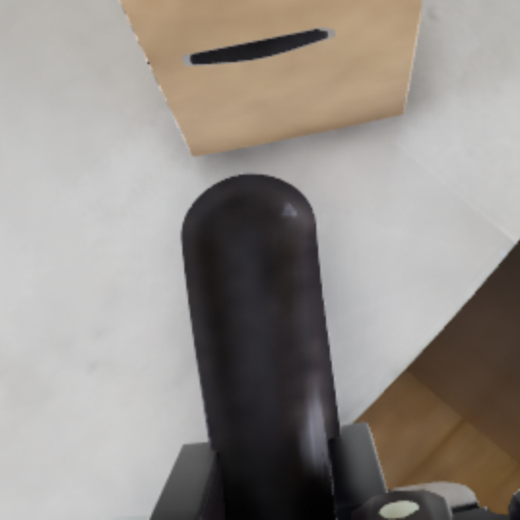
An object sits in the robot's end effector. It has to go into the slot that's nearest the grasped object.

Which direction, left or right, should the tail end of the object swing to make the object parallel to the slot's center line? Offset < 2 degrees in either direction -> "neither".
neither

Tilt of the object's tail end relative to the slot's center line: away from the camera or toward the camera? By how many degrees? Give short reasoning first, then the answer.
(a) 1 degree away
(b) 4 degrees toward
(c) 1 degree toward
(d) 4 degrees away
If it were straight, the object would be seen about 70° from end-on
It's seen about 66° from end-on
Its tail end leans 70 - 66 = 4° toward the camera, so its leading end points away from the camera
Answer: b

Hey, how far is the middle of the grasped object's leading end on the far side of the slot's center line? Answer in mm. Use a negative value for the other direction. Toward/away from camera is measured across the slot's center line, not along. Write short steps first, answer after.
Leading end at (240, 177), slot at (259, 49)
Gap along the axis ≈ 18.7 mm
Pushed straight in, it lands at (226, 92)
Its miss has a component of 35.9 px away from the camera
Scale that way ≈ 2.38 px/mm
Offset = 35.9 / 2.38 = 15.1 mm
Answer: 15.1
